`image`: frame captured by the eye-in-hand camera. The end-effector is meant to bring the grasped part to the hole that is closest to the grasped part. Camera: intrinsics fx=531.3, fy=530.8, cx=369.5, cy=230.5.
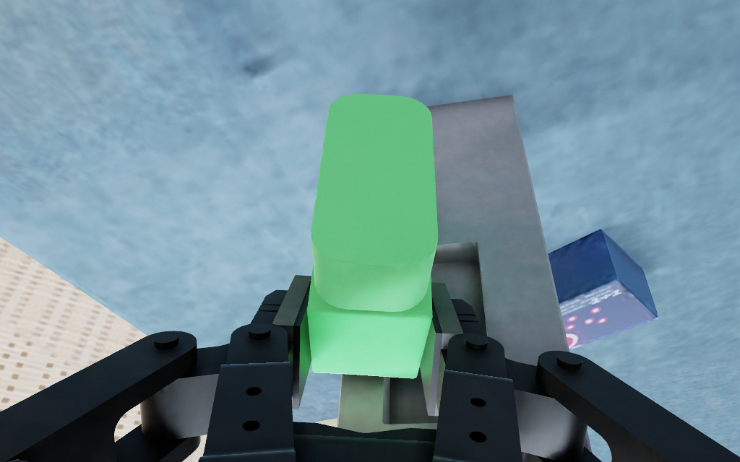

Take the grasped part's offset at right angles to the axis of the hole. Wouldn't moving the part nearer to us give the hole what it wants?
Yes
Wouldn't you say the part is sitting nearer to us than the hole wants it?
No
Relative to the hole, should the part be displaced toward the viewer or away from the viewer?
Toward the viewer
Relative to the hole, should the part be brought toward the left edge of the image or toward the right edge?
It should be brought toward the right edge.
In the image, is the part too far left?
Yes
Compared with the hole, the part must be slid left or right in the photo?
Right
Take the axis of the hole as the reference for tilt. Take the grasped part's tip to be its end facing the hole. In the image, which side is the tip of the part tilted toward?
Left
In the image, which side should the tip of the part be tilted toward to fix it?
Right
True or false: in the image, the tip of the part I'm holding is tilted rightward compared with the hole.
False
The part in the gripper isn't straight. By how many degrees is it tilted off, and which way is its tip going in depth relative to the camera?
4°, tip away from the camera
